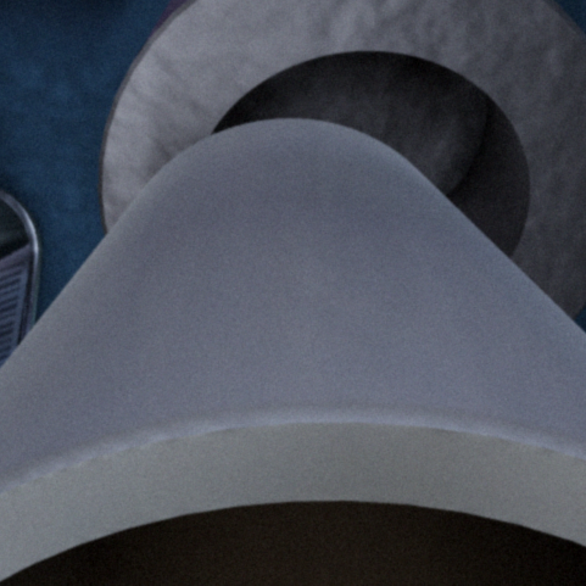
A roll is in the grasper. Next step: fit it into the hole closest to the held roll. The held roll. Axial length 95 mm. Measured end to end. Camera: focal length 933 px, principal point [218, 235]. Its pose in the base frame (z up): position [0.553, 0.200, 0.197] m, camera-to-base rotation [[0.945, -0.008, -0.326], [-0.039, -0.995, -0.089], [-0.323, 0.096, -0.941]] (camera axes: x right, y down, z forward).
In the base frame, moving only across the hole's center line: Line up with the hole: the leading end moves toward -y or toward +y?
+y
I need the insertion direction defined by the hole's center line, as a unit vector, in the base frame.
[-0.20, 0.36, -0.91]
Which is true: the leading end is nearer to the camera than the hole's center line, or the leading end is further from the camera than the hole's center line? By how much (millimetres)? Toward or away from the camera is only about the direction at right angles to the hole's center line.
Further, 2.5 mm
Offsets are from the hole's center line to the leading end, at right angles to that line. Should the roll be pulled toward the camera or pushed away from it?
pulled
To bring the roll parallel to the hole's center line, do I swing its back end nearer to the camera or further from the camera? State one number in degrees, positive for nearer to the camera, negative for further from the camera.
-14
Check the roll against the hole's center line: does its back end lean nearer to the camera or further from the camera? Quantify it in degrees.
Nearer, 14°
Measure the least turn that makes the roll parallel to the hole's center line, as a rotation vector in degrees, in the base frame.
[13, -3, -4]
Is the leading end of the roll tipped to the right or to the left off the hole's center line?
Left
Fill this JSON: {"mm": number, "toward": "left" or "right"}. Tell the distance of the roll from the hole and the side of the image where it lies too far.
{"mm": 10.6, "toward": "left"}
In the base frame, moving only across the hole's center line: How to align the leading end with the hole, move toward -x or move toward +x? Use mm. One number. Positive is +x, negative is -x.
10.6
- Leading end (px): [283, 285]
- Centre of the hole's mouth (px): [356, 207]
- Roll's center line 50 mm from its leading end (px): [291, 447]
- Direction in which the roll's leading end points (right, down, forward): [0.06, -0.22, 0.97]
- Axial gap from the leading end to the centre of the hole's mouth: 19.0 mm
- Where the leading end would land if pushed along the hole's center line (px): [286, 224]
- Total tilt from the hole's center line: 14°
